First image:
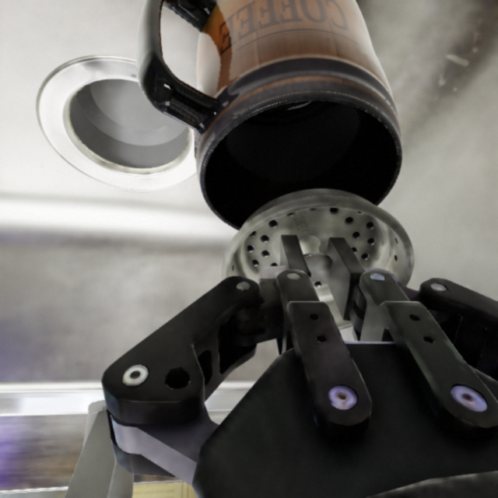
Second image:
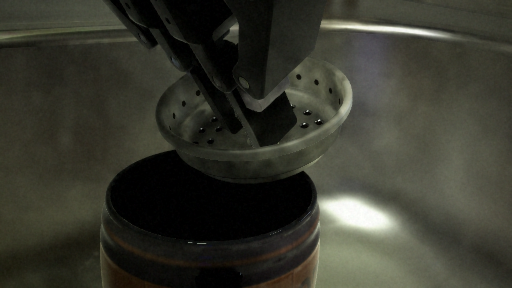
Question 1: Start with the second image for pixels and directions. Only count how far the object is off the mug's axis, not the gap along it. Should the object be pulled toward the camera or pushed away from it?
pulled
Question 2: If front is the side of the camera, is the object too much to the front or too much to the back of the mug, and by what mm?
Too much to the back, 25.6 mm.
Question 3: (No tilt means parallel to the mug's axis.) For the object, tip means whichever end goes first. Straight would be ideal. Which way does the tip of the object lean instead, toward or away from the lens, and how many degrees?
Away from the lens, 12.8°
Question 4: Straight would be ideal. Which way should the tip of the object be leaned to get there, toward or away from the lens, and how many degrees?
Toward the lens, 12.8°
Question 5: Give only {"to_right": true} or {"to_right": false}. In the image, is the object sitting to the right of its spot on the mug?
{"to_right": true}
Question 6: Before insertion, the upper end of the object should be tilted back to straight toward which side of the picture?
Right
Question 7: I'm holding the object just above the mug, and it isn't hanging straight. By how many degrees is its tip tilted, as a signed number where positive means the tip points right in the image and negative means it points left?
9.2°
